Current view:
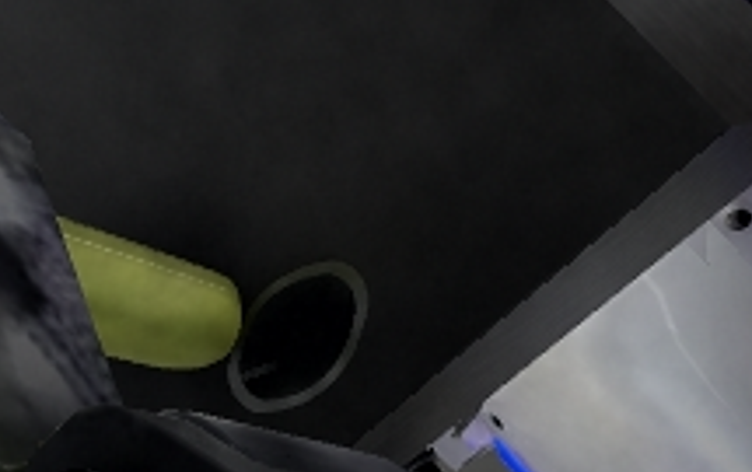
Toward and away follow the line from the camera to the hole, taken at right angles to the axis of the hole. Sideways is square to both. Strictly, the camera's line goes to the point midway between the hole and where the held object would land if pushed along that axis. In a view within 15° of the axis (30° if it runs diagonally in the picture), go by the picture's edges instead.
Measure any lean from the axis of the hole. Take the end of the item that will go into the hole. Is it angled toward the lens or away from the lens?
Toward the lens

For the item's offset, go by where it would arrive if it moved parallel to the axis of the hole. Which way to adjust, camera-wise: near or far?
Near.

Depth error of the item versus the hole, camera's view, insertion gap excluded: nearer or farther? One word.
farther

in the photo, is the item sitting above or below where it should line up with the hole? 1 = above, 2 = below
1

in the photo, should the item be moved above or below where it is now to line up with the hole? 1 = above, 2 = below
2

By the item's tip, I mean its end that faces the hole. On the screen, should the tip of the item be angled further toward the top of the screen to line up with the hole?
Yes
